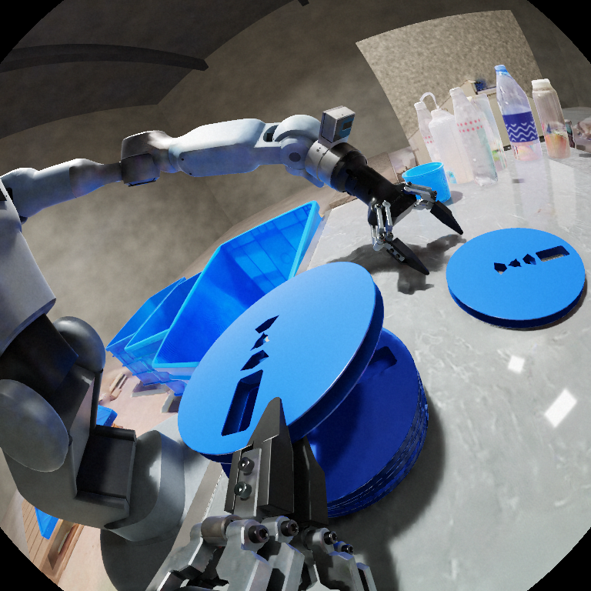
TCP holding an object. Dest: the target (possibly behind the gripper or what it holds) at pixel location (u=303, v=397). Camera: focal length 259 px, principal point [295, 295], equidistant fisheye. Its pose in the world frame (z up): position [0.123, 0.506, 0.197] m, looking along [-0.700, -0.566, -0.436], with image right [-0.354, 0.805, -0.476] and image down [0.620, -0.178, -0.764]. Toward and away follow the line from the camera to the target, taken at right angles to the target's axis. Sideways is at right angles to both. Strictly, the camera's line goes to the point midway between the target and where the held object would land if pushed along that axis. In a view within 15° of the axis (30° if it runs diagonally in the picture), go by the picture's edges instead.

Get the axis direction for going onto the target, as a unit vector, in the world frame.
[0.00, 0.00, -1.00]

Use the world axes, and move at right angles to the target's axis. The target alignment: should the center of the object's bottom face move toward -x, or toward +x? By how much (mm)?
+x, 10.8 mm

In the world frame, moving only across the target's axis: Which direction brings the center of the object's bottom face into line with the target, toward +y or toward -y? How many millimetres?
+y, 8.8 mm

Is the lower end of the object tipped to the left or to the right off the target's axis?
Right

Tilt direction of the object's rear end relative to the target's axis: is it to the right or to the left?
Left

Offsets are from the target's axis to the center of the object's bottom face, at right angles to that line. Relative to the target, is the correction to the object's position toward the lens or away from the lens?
Toward the lens

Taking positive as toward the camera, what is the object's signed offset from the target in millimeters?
-13.6 mm

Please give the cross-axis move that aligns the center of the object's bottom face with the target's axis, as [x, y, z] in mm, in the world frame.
[10.8, 8.8, 0.0]

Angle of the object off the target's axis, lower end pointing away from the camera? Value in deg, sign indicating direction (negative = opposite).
-7

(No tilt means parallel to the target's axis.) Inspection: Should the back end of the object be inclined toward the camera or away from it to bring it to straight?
The back end should be inclined 7° toward the camera.

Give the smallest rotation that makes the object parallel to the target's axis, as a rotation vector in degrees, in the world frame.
[-9, 0, 0]

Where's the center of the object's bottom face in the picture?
[271, 351]

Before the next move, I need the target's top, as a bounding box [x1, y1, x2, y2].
[216, 319, 418, 508]

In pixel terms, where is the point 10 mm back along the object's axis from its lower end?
[262, 342]

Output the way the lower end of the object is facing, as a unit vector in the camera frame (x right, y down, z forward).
[0.59, 0.73, 0.34]

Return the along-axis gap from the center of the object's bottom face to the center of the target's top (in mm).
44.4 mm

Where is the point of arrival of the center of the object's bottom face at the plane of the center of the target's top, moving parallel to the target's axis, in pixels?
[299, 386]

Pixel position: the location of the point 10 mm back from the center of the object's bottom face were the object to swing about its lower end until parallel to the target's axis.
[263, 342]
